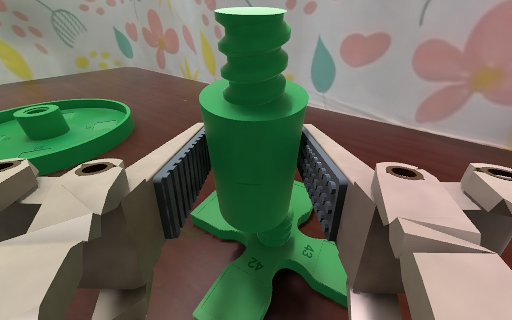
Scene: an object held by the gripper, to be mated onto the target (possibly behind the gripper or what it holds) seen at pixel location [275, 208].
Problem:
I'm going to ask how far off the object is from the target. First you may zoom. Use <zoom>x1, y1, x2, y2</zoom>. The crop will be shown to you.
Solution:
<zoom>140, 70, 350, 280</zoom>
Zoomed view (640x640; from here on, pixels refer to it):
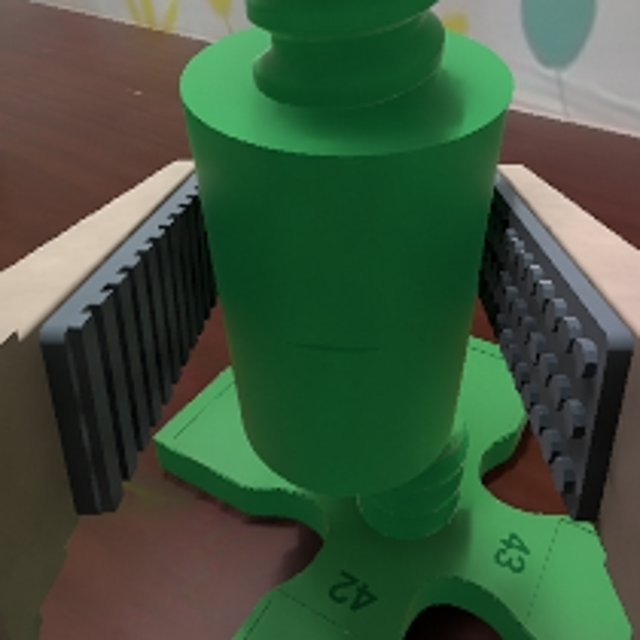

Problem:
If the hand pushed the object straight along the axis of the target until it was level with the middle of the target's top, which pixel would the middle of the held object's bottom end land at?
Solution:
(347, 438)

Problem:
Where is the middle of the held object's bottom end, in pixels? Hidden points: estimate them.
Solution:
(348, 398)

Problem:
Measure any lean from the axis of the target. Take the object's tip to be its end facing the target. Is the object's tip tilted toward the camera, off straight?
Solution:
No.

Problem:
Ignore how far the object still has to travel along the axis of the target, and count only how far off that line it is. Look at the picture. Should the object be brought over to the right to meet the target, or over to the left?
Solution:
right

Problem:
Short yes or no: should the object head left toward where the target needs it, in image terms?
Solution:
No

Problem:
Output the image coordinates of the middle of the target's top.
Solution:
(413, 422)

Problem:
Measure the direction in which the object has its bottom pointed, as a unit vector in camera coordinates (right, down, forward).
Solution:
[0.00, 0.75, 0.66]

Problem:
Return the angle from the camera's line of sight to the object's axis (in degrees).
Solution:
38°

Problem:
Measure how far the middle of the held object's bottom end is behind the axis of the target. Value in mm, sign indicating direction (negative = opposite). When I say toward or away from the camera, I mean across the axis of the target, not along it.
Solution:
-5.8

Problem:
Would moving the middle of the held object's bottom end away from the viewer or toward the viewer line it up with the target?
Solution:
Away
